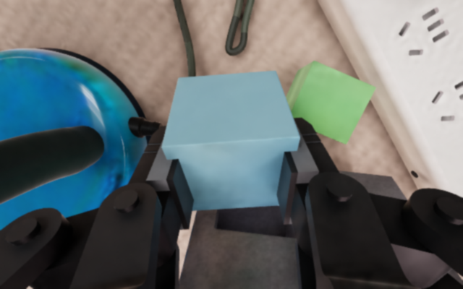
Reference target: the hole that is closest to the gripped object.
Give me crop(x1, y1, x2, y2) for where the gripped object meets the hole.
crop(100, 39, 350, 289)
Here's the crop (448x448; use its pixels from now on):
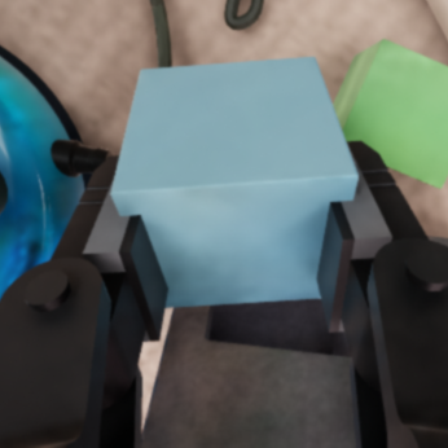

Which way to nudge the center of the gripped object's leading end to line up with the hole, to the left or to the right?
right

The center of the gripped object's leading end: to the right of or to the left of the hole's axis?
left

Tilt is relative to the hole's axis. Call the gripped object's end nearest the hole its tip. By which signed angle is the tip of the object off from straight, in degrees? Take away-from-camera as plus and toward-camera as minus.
+11°

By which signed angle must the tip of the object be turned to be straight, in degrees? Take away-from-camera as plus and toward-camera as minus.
-11°

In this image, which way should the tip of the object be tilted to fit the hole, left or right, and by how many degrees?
Left, 5 degrees

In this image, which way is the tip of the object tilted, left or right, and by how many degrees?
Right, 5 degrees

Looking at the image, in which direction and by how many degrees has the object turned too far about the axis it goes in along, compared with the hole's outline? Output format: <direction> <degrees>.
counterclockwise 7

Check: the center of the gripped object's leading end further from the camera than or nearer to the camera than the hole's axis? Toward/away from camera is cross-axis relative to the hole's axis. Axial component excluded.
nearer

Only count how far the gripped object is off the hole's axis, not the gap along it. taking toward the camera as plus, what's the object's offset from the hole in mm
+5 mm
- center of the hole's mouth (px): [281, 287]
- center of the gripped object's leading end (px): [241, 236]
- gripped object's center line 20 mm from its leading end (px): [237, 177]
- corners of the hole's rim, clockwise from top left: [221, 234], [340, 247], [359, 358], [204, 339]
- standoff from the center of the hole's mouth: 22 mm
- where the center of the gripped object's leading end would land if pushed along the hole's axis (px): [234, 293]
